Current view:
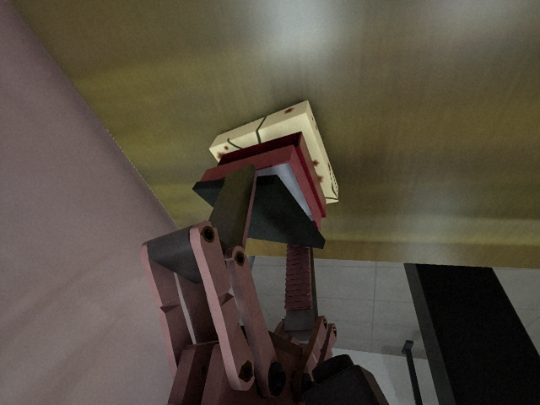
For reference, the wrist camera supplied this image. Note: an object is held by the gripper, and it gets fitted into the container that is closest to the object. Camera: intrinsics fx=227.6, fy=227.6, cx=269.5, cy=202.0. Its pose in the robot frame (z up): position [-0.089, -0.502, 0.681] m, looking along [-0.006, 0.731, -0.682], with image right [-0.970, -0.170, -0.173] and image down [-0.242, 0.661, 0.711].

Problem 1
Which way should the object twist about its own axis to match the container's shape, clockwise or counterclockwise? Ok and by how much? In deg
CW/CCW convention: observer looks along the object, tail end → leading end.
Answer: Clockwise, 5°
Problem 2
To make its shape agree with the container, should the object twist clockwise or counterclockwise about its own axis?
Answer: Clockwise
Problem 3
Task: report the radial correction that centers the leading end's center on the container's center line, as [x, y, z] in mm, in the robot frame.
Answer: [0.5, 17.3, 0.0]
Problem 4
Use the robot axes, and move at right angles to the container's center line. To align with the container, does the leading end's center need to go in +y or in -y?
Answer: +y
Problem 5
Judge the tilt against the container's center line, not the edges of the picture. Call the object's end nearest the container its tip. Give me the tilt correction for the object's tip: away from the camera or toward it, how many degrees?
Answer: Away from the camera, 16°
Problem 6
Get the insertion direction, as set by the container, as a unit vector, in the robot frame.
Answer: [0.00, 0.00, -1.00]
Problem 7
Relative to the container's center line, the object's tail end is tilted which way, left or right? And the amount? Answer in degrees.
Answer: Left, 10°
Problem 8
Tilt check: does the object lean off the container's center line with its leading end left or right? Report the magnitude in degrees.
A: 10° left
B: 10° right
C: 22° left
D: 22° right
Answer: B
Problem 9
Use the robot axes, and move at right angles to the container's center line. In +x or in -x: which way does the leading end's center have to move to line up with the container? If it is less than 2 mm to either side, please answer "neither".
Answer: neither
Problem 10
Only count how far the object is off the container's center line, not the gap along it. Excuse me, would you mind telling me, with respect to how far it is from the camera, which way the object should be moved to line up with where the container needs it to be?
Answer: Farther from the camera
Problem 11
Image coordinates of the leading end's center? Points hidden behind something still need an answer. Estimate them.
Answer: (260, 210)
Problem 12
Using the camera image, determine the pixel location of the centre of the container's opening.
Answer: (261, 208)
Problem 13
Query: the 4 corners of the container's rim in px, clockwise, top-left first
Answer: (199, 185), (289, 162), (319, 229), (243, 239)
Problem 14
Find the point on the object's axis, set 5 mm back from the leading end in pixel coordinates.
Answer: (258, 215)
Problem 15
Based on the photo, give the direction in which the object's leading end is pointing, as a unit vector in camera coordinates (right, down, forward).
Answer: [0.38, -0.81, 0.45]
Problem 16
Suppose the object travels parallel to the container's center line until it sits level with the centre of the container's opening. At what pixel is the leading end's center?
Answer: (265, 195)
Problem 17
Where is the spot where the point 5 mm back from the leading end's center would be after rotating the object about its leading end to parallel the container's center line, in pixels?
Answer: (259, 215)
